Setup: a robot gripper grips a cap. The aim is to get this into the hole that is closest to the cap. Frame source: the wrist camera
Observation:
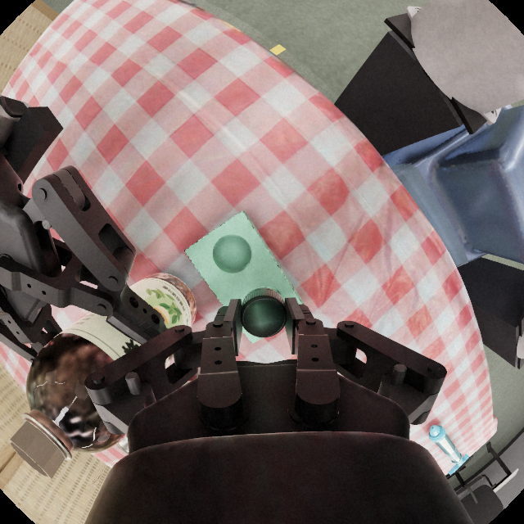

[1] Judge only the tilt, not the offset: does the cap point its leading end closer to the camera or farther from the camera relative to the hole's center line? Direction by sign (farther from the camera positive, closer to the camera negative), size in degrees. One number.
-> 1.4
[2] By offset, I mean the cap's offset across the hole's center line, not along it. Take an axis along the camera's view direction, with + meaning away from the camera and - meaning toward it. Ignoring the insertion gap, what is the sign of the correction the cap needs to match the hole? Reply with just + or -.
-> +
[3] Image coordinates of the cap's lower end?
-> (263, 307)
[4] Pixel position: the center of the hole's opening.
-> (265, 303)
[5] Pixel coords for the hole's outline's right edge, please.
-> (284, 303)
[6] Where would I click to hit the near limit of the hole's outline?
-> (265, 286)
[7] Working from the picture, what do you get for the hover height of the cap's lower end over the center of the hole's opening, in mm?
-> 30 mm
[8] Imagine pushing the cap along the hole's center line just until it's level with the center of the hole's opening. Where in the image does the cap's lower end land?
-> (263, 293)
